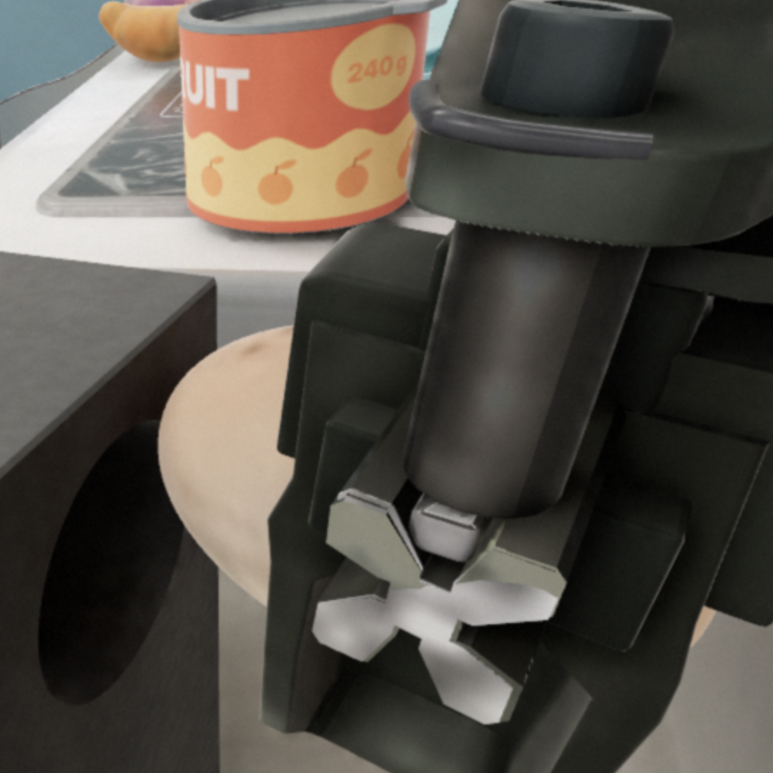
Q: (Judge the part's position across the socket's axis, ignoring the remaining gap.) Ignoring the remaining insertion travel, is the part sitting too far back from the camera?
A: Yes.
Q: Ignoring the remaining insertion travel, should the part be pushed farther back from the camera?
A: No.
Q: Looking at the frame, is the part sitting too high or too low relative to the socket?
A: Too high
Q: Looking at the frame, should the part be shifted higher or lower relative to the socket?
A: Lower
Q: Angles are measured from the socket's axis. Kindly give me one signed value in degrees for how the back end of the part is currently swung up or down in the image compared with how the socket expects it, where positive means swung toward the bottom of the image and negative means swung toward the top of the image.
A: +8°
